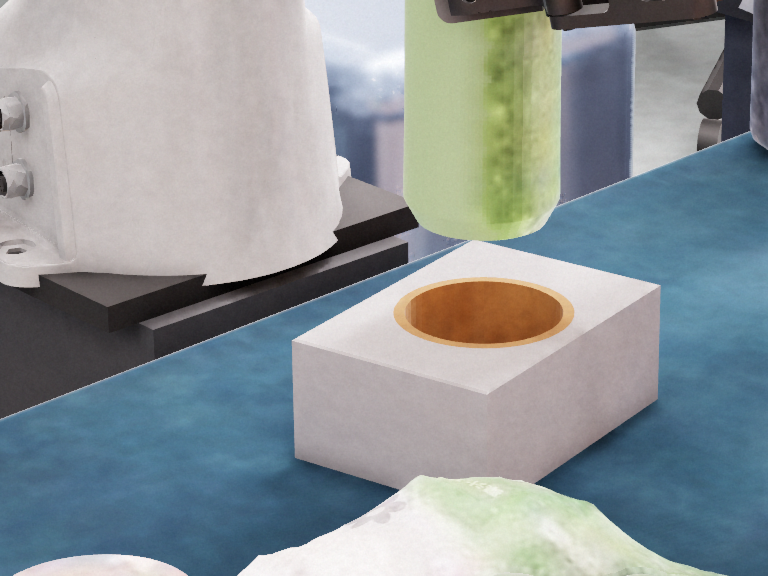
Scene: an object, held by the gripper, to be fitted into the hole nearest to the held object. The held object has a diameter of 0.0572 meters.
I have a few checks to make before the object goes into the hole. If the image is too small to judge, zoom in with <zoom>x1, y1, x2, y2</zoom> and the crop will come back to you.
<zoom>280, 30, 710, 460</zoom>
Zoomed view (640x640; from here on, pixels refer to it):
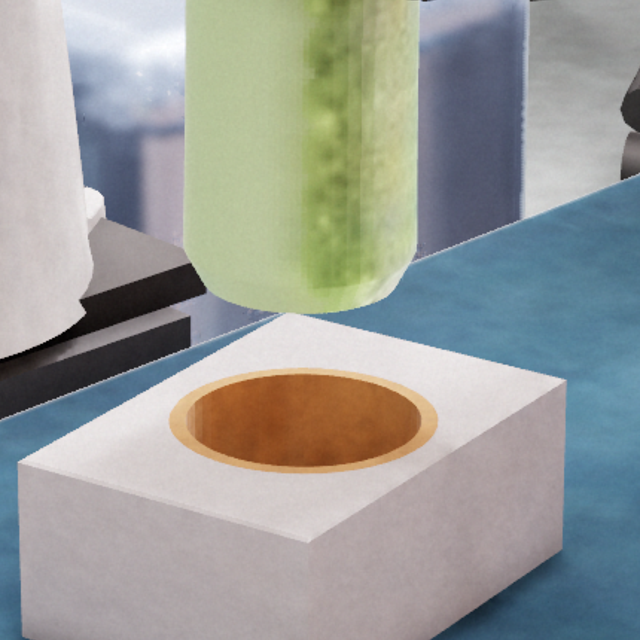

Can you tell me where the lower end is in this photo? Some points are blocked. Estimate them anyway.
[299, 279]

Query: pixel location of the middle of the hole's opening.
[304, 419]

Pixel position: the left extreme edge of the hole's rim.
[185, 419]

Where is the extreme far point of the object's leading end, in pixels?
[299, 244]

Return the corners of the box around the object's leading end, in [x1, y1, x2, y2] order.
[200, 244, 399, 316]

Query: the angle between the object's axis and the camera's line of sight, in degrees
69

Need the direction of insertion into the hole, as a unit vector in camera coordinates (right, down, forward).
[0.01, 0.92, 0.38]

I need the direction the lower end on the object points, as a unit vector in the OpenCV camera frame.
[0.00, 0.92, 0.38]

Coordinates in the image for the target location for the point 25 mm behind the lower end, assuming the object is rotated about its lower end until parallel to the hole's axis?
[299, 184]

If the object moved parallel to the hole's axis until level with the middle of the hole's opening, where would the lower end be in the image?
[299, 405]

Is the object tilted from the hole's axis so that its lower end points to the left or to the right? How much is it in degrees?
1° left

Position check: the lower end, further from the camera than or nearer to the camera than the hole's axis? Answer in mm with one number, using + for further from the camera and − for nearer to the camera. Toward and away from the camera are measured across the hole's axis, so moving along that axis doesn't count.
8.5

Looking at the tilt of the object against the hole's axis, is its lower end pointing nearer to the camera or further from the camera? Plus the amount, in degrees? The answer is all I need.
0°

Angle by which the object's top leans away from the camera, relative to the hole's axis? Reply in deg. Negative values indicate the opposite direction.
0
